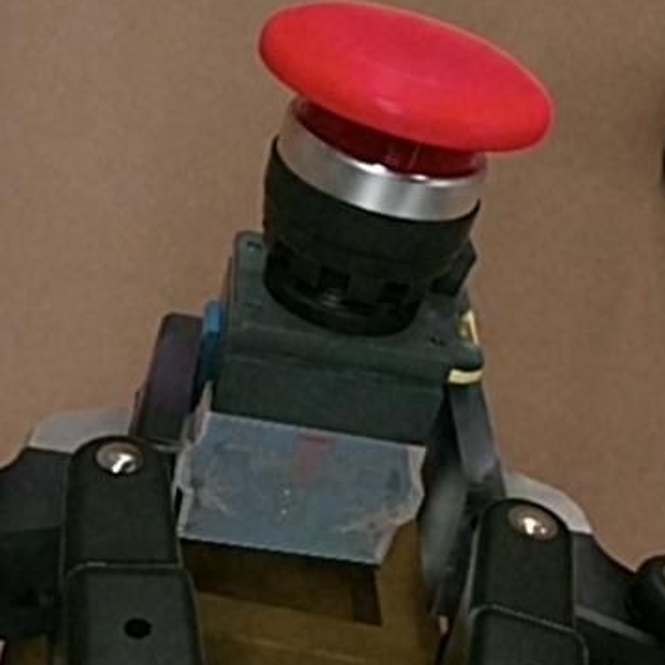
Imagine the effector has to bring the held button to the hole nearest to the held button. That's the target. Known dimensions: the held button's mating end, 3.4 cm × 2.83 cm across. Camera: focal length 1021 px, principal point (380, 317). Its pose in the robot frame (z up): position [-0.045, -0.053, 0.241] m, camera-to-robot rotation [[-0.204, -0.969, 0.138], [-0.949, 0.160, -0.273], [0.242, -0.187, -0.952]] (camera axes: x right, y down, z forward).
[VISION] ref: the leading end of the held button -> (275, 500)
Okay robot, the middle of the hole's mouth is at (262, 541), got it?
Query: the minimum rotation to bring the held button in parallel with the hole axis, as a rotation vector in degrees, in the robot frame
[5, 9, -2]
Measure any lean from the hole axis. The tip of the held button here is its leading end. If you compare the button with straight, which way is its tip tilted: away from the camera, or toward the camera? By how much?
Away from the camera, 10 degrees
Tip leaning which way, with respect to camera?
Away from the camera.
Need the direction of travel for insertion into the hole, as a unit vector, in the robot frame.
[-0.76, 0.34, -0.55]
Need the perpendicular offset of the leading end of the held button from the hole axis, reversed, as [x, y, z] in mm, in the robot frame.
[-1.1, 0.9, 2.1]
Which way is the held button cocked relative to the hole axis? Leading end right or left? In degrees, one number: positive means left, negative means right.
0
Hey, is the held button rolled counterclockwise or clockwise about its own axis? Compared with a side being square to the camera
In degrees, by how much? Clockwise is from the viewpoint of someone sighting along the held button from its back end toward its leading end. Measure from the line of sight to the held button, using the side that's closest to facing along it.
12° counterclockwise
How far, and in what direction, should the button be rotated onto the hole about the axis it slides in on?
3 degrees clockwise
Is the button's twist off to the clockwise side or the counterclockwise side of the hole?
counterclockwise
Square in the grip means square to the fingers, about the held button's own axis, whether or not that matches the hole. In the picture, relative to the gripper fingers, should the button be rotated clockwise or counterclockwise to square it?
It should be rotated clockwise.
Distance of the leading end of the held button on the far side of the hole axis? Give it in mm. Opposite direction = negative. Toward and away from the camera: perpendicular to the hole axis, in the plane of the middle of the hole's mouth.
2.6
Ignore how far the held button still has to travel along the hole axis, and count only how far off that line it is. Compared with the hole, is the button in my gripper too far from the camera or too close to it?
It's too far from the camera.
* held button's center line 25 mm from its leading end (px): (313, 380)
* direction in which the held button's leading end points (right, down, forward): [-0.28, 0.83, 0.49]
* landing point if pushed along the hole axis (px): (265, 533)
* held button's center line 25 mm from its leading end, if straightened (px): (318, 367)
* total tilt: 10°
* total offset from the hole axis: 2.6 mm
